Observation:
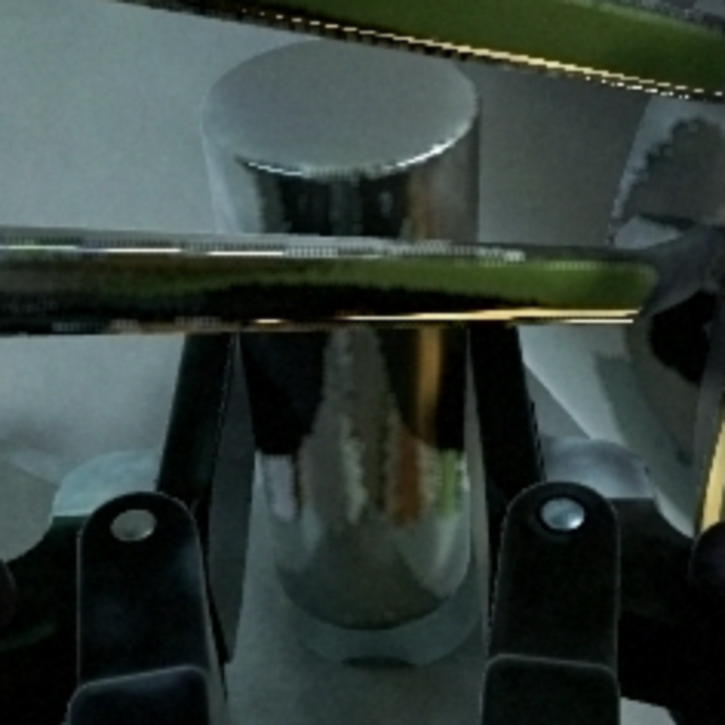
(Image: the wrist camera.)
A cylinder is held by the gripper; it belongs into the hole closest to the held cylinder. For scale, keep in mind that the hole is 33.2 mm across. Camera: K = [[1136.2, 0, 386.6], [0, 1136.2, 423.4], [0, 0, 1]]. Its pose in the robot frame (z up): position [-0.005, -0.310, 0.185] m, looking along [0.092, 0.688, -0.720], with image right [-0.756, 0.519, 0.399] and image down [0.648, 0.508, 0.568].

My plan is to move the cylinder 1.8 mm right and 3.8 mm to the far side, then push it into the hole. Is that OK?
No. That move goes the wrong way. Tilt the cylinder's tail end 3.8° right and 7.1° to the far side, pivoting on its leading end. Shift the cylinder 1.8 mm right and 3.8 mm to the near side. Then slide it straight in.
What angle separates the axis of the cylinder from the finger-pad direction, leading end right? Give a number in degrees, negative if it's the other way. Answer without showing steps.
0.1
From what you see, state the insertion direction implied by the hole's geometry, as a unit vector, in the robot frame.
[0.60, 0.80, 0.00]
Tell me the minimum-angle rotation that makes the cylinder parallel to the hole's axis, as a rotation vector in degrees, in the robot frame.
[4, -3, -6]
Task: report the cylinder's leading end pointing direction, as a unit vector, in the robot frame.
[0.50, 0.86, -0.08]
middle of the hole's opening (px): (381, 591)
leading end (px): (371, 552)
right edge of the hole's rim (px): (482, 595)
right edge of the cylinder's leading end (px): (469, 551)
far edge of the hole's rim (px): (383, 522)
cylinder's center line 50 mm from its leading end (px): (355, 313)
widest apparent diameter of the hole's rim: 203 px
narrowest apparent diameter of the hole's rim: 147 px
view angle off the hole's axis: 44.2°
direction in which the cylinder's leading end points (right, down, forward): [0.03, 0.71, 0.70]
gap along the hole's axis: 5.1 mm
